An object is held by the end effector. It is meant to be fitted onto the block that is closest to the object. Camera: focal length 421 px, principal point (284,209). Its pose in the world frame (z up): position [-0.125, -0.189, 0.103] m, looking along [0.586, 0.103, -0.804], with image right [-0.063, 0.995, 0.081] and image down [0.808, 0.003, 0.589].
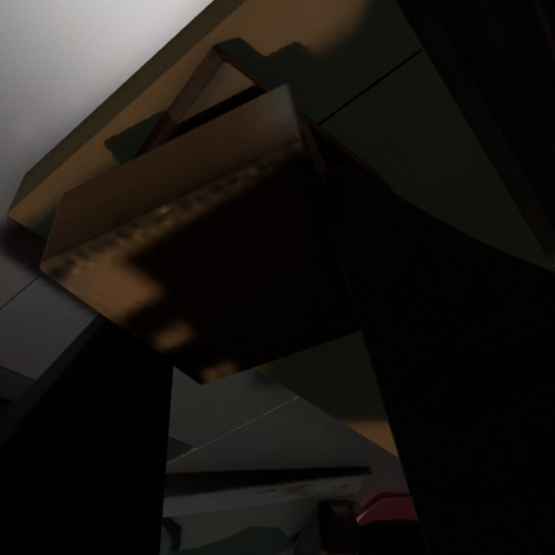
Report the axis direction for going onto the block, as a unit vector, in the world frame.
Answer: [0.00, 0.00, -1.00]
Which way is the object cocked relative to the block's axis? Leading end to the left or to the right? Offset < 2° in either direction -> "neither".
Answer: neither
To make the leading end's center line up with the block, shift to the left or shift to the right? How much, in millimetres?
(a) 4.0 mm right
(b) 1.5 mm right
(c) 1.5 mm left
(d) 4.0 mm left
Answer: a
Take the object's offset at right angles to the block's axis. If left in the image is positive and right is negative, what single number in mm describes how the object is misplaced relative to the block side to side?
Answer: +4.0 mm
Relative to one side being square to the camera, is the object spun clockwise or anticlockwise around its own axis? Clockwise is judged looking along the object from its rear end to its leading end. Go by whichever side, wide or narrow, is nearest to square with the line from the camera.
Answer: Anticlockwise
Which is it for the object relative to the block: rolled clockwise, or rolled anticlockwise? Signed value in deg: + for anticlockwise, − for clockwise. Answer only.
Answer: -26
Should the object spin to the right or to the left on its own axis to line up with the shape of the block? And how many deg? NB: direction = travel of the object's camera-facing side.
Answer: Left, 26°
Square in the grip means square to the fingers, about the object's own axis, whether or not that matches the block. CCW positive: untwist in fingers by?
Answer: +10°
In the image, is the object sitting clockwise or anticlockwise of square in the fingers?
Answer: clockwise
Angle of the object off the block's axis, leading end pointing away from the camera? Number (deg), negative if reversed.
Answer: -2
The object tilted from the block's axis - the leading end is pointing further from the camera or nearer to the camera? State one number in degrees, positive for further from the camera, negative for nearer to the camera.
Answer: -2
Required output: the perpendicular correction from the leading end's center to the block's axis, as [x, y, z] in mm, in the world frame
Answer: [0.0, 4.0, 0.0]
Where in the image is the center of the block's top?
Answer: (251,215)
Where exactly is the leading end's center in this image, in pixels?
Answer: (232,226)
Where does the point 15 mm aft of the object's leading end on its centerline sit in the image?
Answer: (233,280)
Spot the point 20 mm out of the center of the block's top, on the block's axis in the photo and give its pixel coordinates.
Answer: (254,282)
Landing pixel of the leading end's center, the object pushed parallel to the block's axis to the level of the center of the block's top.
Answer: (233,214)
